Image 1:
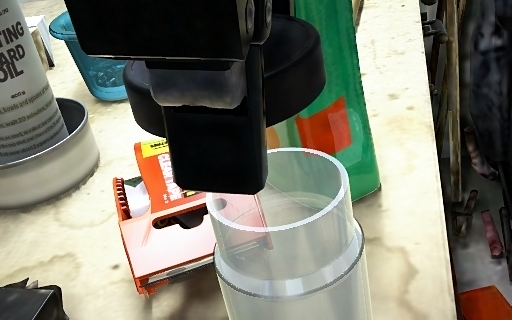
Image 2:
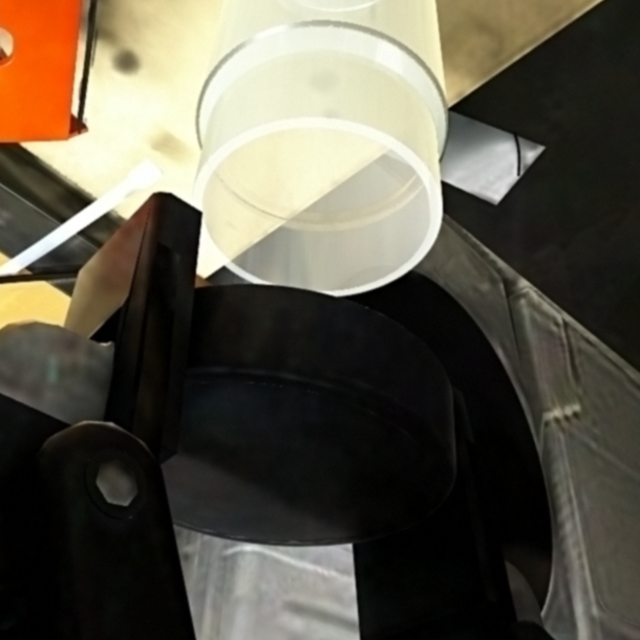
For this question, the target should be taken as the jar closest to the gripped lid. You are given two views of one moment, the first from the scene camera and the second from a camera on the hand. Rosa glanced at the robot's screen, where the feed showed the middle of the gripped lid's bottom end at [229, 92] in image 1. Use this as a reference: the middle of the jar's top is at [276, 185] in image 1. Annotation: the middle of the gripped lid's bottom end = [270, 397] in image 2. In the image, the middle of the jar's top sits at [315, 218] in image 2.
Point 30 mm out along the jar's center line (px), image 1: [258, 91]
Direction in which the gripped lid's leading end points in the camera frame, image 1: [0.18, 0.84, 0.51]
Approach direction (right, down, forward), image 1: [0.17, 0.84, 0.52]
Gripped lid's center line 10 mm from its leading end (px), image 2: [262, 460]
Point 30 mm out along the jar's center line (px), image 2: [304, 372]
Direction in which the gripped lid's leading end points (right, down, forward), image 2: [0.10, -0.76, 0.64]
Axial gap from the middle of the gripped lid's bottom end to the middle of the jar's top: 30.9 mm
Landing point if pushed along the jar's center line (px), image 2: [286, 241]
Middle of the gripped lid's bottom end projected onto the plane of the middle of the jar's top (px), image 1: [250, 188]
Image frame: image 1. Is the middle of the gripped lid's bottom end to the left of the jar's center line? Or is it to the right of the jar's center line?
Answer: Left
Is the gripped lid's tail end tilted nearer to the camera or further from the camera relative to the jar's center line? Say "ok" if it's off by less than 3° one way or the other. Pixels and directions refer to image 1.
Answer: ok
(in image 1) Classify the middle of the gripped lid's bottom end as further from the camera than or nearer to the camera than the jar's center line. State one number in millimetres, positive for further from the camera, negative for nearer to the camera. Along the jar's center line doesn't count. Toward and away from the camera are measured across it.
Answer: +1.5
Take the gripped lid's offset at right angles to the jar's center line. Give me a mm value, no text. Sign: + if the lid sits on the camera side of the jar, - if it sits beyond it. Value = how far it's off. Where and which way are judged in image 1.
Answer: -1.5
